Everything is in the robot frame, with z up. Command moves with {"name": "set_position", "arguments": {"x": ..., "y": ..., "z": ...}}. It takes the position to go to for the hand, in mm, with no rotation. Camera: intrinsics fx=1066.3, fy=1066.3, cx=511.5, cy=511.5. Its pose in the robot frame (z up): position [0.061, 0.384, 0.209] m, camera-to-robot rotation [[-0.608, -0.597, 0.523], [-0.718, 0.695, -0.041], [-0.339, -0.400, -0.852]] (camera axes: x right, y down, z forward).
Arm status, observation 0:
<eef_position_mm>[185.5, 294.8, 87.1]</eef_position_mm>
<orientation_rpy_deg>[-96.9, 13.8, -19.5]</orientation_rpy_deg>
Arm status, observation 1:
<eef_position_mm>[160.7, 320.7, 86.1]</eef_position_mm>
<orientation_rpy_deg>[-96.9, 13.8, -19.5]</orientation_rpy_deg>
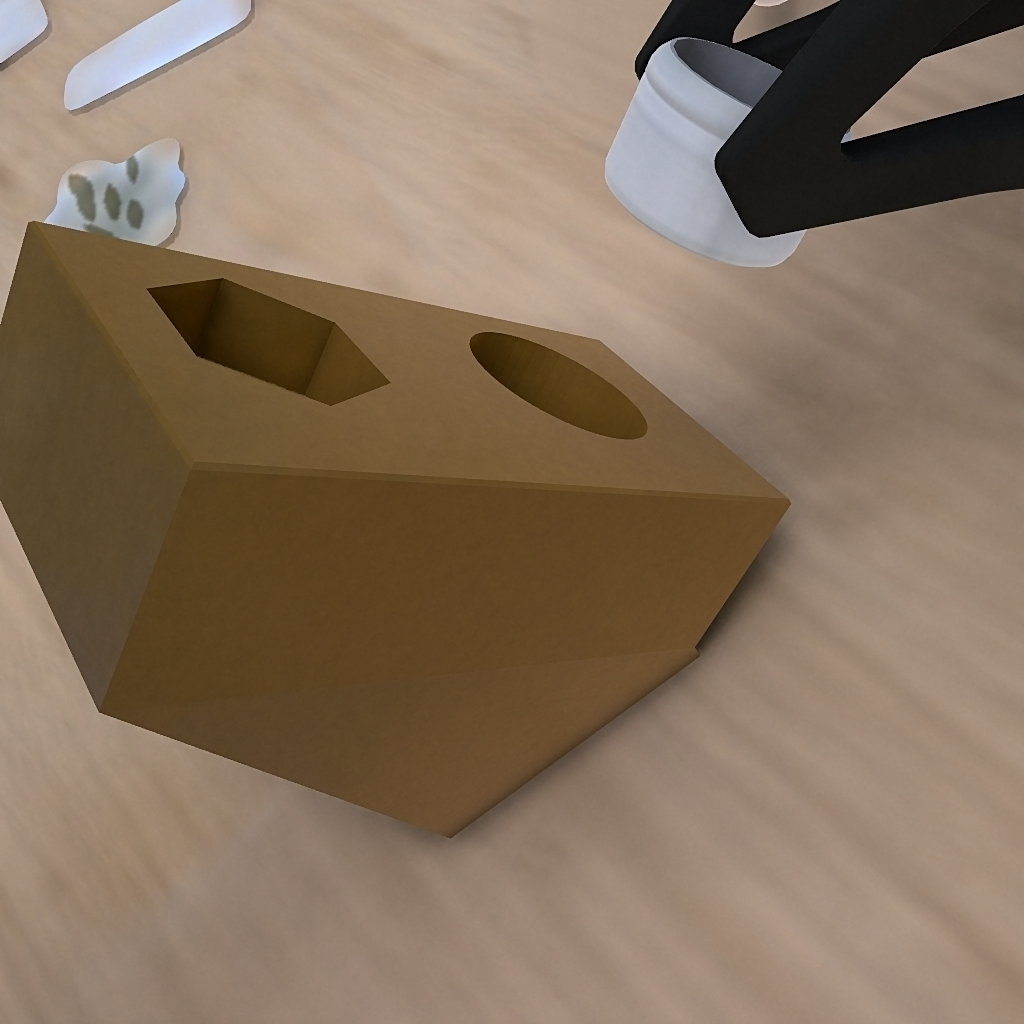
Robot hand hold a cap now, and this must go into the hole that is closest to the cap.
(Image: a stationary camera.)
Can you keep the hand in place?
{"name": "set_position", "arguments": {"x": 160.7, "y": 320.7, "z": 86.1}}
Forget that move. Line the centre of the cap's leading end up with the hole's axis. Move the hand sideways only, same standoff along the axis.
{"name": "set_position", "arguments": {"x": 168.9, "y": 320.4, "z": 85.5}}
